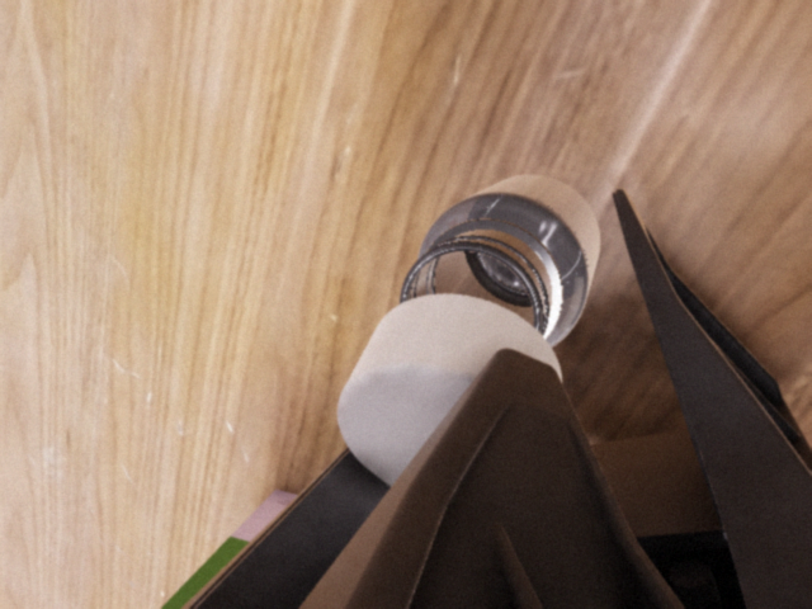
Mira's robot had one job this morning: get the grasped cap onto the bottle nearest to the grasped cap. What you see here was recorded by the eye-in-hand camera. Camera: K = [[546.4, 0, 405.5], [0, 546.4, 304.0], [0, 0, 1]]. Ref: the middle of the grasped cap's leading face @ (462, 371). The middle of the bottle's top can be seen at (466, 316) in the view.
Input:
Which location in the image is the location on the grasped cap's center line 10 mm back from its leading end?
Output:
(449, 409)

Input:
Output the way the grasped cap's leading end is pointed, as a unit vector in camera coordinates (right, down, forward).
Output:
[0.30, -0.60, 0.74]

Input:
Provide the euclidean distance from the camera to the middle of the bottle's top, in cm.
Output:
12.2 cm

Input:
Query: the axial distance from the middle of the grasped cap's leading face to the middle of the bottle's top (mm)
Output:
18 mm

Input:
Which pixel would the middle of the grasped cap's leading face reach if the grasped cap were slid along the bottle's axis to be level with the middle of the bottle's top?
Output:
(485, 337)

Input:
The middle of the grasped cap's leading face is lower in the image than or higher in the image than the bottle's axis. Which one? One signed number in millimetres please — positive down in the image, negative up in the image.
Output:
5

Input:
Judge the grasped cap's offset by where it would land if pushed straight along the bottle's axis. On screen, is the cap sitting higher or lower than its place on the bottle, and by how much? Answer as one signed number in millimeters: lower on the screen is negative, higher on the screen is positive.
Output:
-5 mm

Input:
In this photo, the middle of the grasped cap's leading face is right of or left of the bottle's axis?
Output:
right

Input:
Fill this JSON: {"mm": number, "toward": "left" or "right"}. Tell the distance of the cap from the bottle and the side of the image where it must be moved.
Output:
{"mm": 4, "toward": "left"}

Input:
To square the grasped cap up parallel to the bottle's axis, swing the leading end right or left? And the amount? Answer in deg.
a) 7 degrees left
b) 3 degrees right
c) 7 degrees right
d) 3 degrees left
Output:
b

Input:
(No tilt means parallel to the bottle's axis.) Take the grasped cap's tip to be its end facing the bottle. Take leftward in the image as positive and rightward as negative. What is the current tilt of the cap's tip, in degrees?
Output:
3°

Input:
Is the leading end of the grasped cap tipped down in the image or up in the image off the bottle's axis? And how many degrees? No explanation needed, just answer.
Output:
up, 18 degrees

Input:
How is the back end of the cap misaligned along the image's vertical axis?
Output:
Tilted down
